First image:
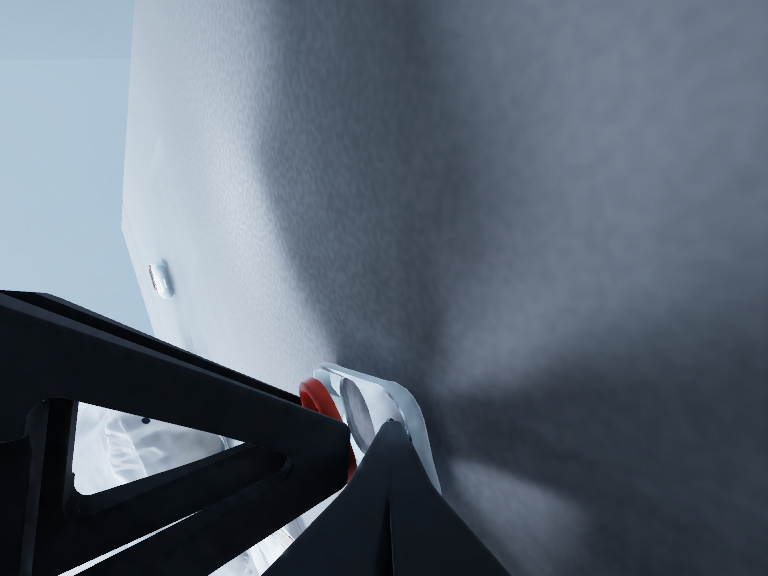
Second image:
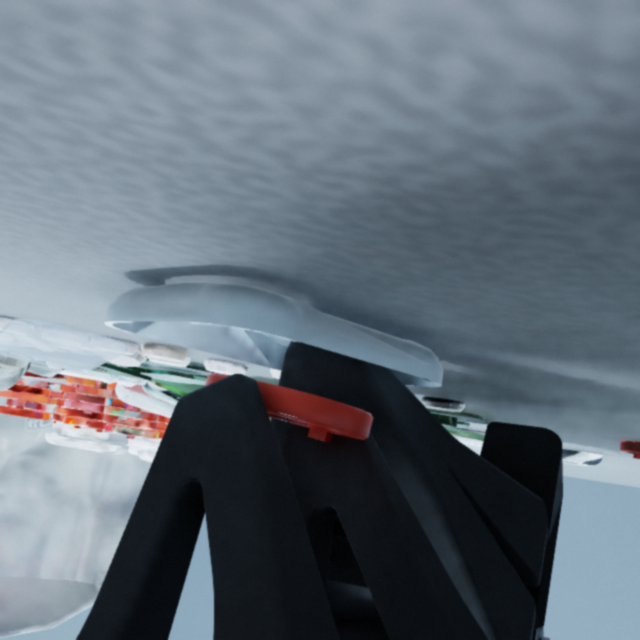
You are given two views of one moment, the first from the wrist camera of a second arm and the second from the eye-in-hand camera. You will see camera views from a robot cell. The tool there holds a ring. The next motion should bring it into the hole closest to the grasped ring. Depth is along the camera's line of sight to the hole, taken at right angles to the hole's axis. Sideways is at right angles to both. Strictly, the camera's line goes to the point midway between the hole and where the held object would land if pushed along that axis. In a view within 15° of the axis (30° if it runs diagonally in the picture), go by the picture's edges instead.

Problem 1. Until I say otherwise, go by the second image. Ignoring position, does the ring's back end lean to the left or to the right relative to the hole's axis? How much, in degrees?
6 degrees left
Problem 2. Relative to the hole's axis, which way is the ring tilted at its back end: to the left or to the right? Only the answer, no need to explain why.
Left
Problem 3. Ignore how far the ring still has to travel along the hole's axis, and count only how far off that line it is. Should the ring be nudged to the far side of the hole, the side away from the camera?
Yes
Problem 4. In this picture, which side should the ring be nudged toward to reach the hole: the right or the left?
It should be nudged toward the left.
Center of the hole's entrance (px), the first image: (363, 436)
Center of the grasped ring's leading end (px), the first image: (334, 426)
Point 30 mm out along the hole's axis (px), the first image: (254, 490)
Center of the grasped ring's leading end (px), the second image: (289, 393)
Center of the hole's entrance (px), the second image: (282, 354)
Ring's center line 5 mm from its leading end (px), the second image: (280, 424)
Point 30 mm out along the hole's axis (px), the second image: (251, 541)
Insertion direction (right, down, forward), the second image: [0.16, -0.97, 0.16]
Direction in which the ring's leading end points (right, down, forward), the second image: [0.26, -0.95, 0.16]
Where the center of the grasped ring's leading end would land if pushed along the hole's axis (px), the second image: (295, 353)
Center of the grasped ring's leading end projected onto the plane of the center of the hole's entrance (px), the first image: (354, 416)
